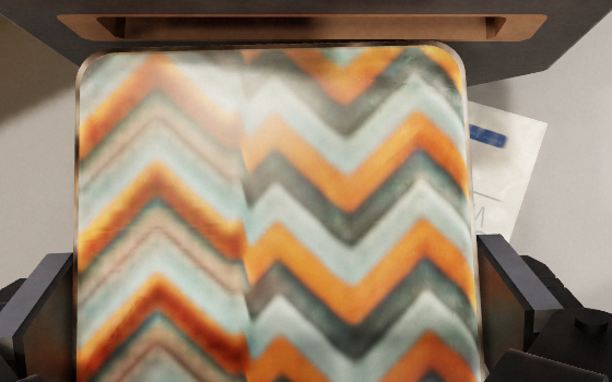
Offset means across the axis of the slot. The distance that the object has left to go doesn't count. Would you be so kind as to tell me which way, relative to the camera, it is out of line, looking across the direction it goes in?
Away from the camera
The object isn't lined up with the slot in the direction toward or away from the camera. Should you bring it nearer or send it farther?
Nearer
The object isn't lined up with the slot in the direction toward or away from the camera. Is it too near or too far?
Too far
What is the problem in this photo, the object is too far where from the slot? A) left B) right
A
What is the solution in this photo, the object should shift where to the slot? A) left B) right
B
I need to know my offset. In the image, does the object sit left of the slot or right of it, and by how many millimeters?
Left of it, 6 mm
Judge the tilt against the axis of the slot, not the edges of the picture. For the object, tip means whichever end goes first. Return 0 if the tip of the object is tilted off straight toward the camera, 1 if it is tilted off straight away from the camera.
0
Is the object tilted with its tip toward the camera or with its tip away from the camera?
It's tilted 2° with its tip toward the camera.
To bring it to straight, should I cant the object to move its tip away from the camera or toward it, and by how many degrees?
Tip away from the camera, 2°
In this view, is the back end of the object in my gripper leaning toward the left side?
No
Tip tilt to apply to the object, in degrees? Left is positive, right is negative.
-3°
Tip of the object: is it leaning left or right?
Left.
